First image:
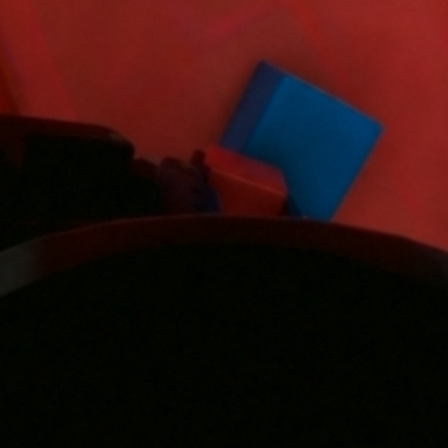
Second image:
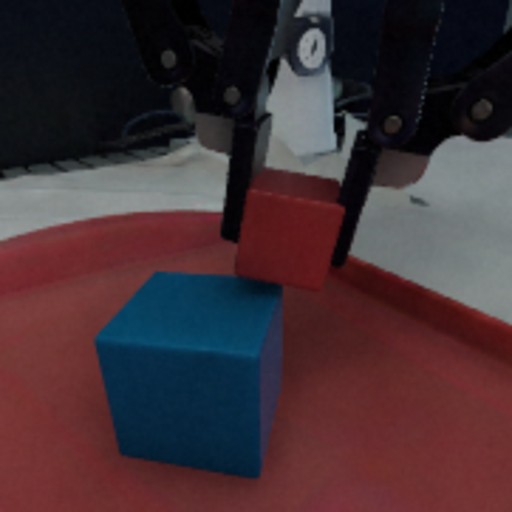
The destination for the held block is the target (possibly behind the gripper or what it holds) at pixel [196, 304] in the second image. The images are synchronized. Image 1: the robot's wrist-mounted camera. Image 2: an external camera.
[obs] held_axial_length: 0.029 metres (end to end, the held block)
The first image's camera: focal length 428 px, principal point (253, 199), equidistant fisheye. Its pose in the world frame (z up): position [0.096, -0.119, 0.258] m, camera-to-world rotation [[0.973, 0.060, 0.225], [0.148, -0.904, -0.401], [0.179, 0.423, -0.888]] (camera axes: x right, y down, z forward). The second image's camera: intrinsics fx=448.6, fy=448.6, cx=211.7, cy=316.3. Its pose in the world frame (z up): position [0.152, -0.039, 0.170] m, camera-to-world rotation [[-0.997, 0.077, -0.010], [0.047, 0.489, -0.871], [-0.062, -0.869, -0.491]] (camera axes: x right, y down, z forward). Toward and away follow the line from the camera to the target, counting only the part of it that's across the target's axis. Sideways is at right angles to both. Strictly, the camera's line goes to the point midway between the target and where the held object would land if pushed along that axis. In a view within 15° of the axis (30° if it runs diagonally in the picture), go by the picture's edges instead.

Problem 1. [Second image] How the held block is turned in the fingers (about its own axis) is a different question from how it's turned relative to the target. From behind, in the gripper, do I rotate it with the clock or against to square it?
with

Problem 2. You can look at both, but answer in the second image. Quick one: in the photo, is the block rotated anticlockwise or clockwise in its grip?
It's rotated anticlockwise in its grip.
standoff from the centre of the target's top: 0.0047 m
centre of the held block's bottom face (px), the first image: (233, 189)
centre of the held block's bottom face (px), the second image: (278, 265)

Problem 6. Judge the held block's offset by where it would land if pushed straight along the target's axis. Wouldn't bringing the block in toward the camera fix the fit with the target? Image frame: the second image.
Yes

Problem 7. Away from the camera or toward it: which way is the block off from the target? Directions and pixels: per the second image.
away
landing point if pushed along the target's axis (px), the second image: (278, 278)
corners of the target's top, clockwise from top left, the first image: (285, 73), (385, 127), (328, 226), (227, 186)

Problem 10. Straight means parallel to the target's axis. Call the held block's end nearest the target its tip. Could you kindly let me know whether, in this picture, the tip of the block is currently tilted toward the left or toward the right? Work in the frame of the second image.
The tip is tilted toward the left.

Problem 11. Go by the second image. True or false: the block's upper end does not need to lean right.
true
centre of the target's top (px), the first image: (309, 156)
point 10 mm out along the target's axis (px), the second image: (193, 276)
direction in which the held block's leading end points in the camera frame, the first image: [-0.01, -0.33, 0.94]

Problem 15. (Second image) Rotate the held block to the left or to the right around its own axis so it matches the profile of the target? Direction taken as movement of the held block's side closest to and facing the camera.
left

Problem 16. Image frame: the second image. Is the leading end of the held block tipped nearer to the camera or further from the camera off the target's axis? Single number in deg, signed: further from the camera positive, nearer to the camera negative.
4
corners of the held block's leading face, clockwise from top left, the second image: (242, 242), (318, 256), (321, 294), (232, 276)
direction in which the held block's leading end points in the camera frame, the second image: [-0.12, 0.83, 0.55]
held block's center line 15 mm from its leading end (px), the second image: (288, 225)
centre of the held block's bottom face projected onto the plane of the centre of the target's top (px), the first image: (232, 185)
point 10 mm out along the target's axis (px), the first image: (316, 164)

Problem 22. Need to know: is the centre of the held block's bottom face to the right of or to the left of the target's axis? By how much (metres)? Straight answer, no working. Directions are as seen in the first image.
0.0325 m left
